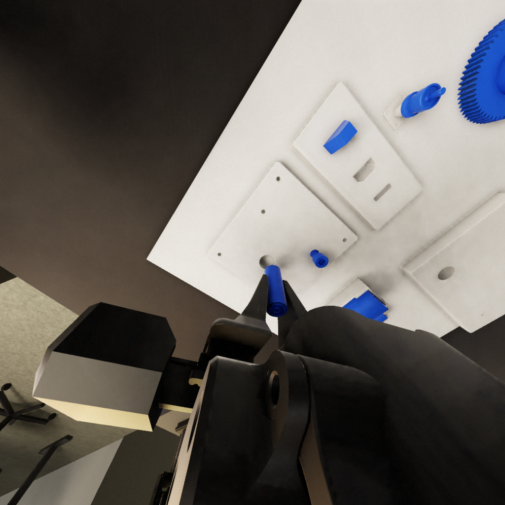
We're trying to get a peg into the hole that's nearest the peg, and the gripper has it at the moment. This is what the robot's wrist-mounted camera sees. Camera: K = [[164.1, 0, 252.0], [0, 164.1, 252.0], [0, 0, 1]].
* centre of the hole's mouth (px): [267, 262]
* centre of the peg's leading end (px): [272, 271]
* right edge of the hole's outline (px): [275, 260]
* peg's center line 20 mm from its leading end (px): [273, 284]
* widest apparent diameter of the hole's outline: 16 px
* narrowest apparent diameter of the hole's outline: 14 px
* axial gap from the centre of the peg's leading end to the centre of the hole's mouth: 11.2 mm
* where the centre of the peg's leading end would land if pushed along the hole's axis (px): [270, 266]

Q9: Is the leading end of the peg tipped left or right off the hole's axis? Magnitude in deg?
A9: 4.8° right

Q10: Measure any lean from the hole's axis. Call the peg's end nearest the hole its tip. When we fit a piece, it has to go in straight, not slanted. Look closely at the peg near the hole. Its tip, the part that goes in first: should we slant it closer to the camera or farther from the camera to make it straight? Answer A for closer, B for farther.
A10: B

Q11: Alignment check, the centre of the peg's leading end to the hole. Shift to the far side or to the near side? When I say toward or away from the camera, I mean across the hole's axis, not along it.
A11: near side
